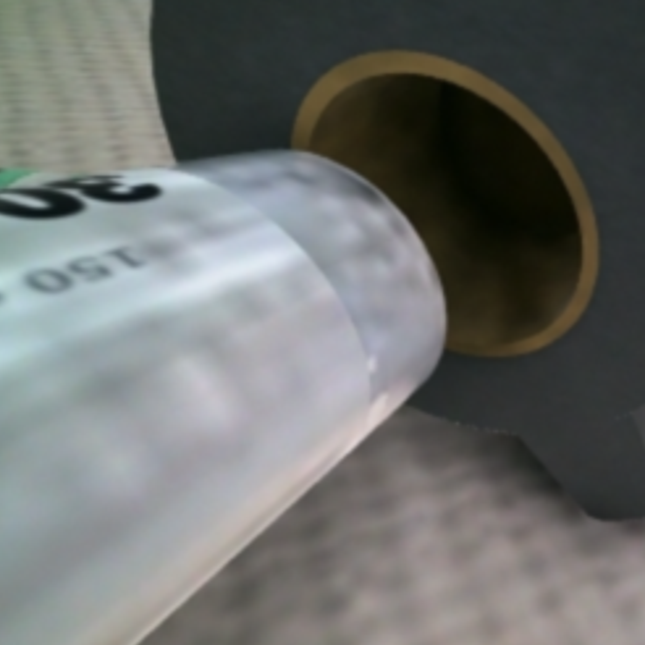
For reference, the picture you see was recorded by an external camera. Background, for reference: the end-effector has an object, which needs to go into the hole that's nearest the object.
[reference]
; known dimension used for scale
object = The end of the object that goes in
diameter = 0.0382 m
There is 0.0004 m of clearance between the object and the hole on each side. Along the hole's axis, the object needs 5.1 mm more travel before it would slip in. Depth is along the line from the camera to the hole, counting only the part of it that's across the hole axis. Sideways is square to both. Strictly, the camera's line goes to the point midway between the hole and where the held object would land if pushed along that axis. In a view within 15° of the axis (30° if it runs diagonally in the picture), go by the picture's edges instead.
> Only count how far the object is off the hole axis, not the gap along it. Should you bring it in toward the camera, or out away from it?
In toward the camera
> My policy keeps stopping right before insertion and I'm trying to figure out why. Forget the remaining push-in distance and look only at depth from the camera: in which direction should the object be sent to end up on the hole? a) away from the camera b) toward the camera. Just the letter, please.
b
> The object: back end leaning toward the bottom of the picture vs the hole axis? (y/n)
no
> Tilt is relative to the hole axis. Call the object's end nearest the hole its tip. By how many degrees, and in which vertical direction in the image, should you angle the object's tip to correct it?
10° up
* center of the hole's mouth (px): [445, 231]
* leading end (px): [333, 285]
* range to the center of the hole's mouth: 8.4 cm
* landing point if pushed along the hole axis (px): [354, 268]
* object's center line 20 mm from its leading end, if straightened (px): [231, 373]
